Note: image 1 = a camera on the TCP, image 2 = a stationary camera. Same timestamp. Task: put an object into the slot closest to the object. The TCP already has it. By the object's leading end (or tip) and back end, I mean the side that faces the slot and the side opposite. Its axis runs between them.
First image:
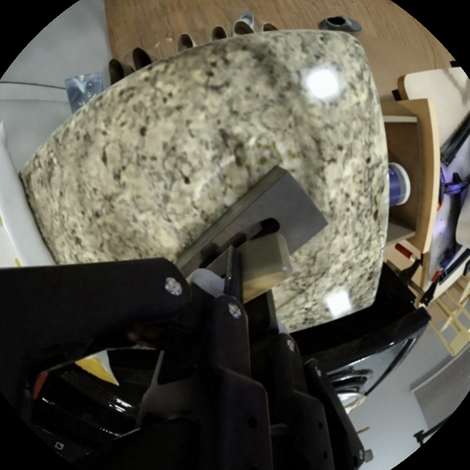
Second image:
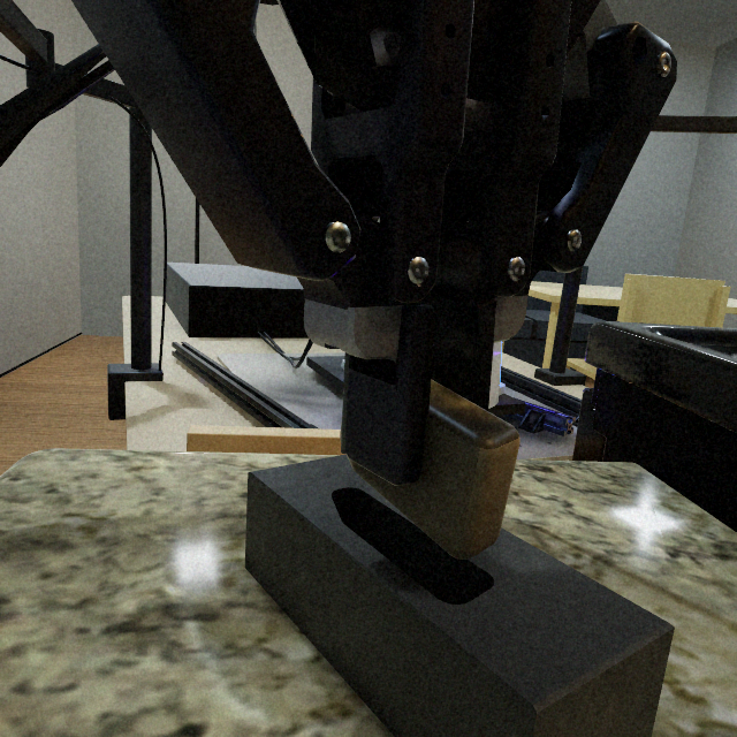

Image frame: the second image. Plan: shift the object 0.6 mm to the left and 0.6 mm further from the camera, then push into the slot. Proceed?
No. That move goes the wrong way. Swing the object's back end 4° to the left and 6° further from the camera, pivoting on its leading end. Move the object 0.6 mm to the left and 0.6 mm nearer to the camera. Then slide it straight in.
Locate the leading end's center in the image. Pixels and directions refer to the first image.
(238, 259)
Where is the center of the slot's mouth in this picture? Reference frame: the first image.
(237, 248)
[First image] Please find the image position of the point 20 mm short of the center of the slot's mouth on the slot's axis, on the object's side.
(237, 268)
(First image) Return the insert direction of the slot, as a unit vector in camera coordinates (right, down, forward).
[0.00, -0.44, 0.90]
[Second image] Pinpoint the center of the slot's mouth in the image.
(394, 535)
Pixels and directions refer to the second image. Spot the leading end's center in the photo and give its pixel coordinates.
(400, 492)
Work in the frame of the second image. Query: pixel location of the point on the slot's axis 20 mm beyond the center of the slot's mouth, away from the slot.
(401, 457)
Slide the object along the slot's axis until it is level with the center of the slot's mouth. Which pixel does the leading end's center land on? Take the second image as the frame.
(396, 535)
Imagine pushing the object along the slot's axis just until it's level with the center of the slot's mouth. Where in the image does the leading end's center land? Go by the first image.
(238, 249)
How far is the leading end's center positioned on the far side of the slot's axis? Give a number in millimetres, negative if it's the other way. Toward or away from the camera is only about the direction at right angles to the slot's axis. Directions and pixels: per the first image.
0.5
